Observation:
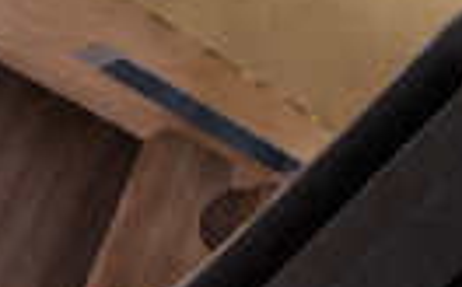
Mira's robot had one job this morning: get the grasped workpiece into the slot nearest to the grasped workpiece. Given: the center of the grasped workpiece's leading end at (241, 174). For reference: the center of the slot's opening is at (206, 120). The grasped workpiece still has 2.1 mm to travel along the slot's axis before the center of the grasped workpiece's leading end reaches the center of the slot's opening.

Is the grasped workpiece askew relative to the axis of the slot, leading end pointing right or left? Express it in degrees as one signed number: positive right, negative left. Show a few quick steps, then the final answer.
Leading end at (241, 174)
10 mm back along its center line: (223, 220)
If it were straight, that would be at (222, 220)
The difference has a component of 0.5 px right
At about 5.08 px/mm, that's 0.5 / 5.08 = 0.1 mm
Its back end leans asin(0.1 / 10) = 1° that way, so its leading end points left
Answer: -1

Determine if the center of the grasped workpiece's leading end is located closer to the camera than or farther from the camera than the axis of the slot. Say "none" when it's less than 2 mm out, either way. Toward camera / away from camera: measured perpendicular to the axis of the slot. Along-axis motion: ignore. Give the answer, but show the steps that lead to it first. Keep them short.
Leading end at (241, 174), slot at (206, 120)
Gap along the axis ≈ 2.1 mm
Pushed straight in, it lands at (245, 164)
Its miss has a component of 25.8 px farther from the camera
Scale that way ≈ 1.43 px/mm
Offset = 25.8 / 1.43 = 18.0 mm
Answer: Farther

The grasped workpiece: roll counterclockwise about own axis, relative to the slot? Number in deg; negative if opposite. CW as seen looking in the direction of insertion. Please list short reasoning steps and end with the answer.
Across its leading end, its midline runs from (154, 130) to (321, 215)
Matched to the slot, that would run from (159, 128) to (314, 215)
So it's rolled about 8° counterclockwise
Answer: 8

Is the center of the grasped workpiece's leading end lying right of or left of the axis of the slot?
Right
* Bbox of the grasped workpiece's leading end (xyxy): [145, 124, 335, 217]
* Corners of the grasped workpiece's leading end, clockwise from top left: (145, 135), (163, 124), (335, 212), (308, 217)
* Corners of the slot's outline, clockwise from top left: (96, 68), (122, 57), (311, 169), (275, 171)
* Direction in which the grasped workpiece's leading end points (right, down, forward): [0.36, -0.93, 0.07]
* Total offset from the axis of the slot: 20.5 mm
